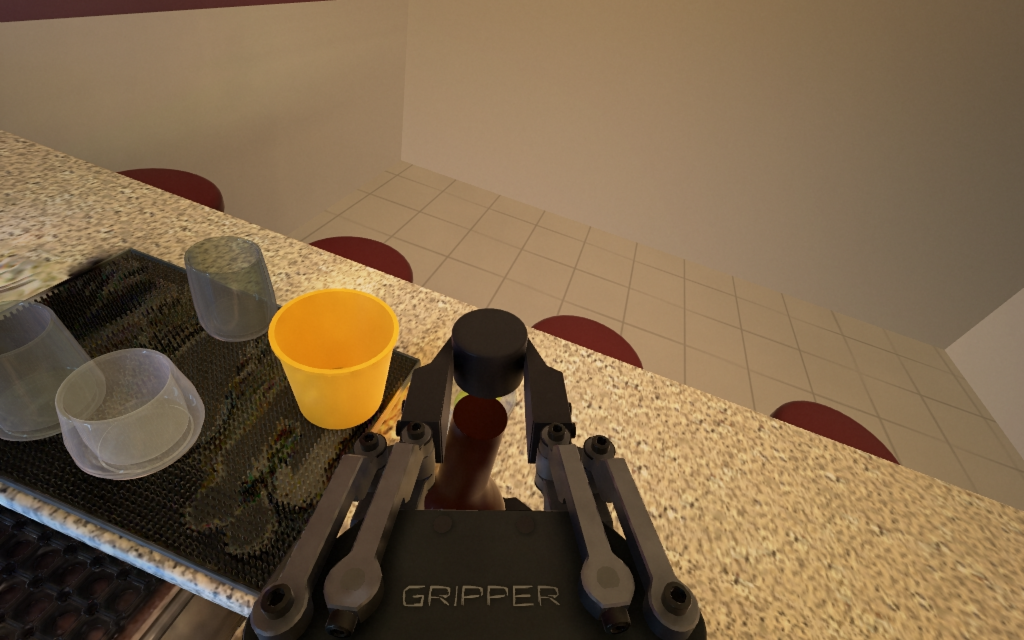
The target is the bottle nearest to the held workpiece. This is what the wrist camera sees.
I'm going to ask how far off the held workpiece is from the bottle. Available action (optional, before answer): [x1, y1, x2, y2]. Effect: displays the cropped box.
[310, 260, 540, 490]
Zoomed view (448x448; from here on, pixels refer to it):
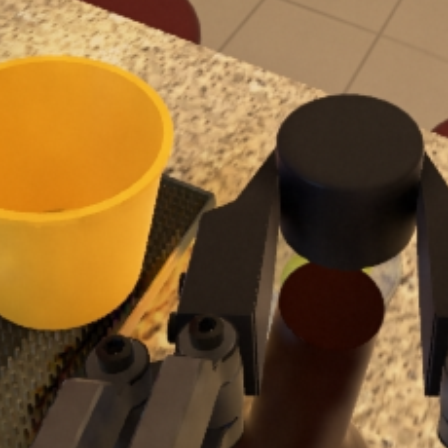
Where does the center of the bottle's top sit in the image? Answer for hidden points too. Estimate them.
(333, 301)
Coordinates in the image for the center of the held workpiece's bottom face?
(347, 217)
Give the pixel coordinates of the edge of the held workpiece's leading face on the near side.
(332, 268)
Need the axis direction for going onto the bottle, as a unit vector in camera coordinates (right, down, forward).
[-0.21, 0.73, 0.65]
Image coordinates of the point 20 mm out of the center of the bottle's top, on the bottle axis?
(346, 253)
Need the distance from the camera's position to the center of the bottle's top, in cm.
22.4 cm
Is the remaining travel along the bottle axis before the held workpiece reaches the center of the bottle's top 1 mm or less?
no
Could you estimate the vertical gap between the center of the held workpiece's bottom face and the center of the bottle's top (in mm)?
37.3 mm
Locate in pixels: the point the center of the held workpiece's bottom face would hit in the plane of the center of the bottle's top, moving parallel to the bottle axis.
(321, 312)
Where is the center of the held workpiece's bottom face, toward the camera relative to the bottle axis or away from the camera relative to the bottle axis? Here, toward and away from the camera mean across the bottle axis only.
toward
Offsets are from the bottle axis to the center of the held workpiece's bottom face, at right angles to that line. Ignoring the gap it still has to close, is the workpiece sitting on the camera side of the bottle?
Yes
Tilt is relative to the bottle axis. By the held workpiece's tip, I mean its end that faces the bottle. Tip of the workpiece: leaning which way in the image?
Right
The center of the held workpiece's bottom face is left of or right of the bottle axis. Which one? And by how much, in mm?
left, 2.1 mm
